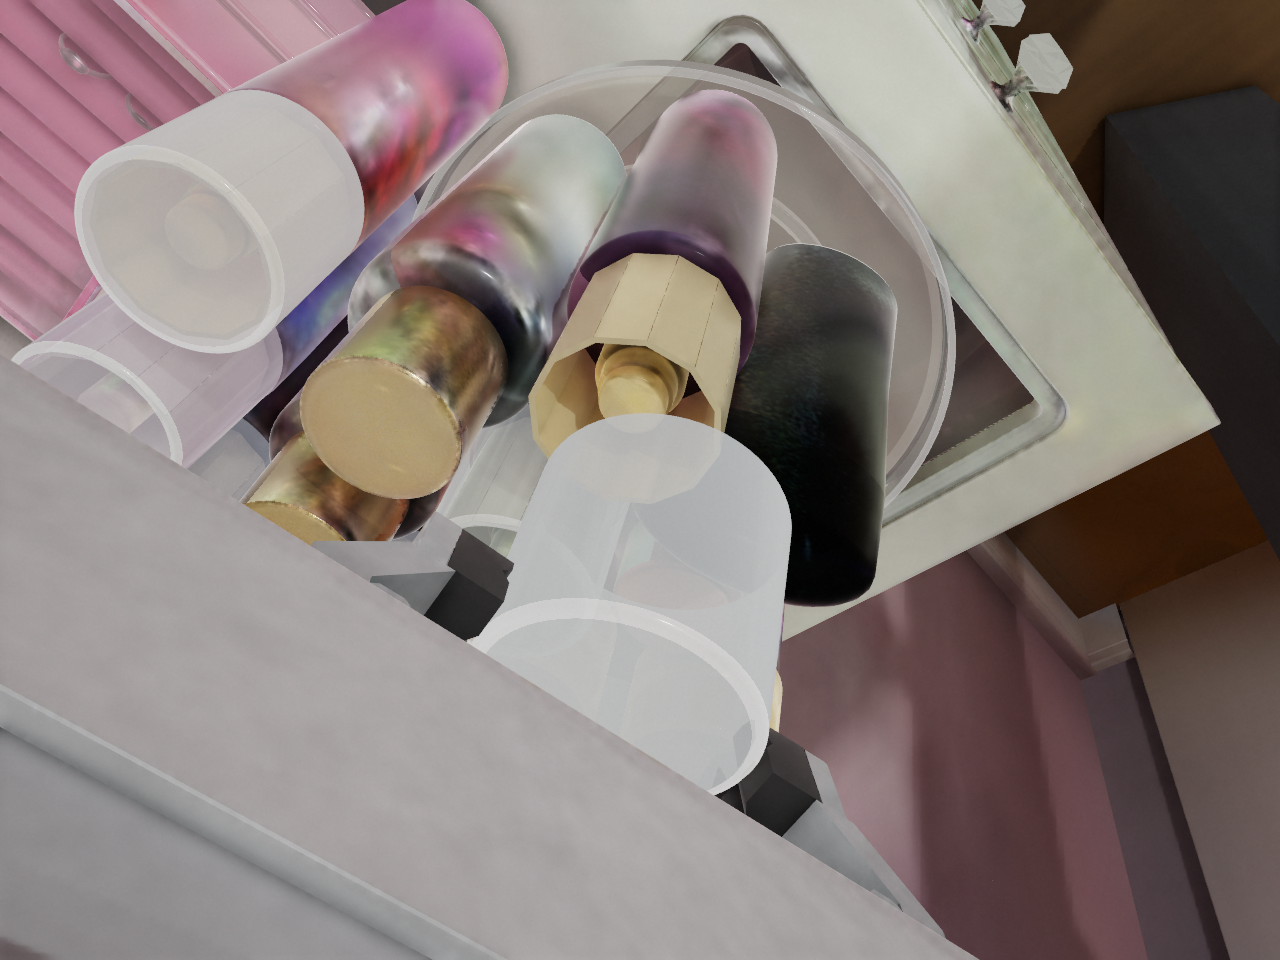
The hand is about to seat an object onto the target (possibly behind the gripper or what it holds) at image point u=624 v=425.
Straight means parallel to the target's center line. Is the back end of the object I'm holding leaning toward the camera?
No.
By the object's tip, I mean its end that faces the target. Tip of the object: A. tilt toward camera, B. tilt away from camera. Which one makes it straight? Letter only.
B
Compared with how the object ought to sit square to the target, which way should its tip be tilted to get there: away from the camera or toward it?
Away from the camera
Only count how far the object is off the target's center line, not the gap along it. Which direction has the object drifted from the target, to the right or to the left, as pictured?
It has drifted to the right.
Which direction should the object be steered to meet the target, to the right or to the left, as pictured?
It should be steered to the left.
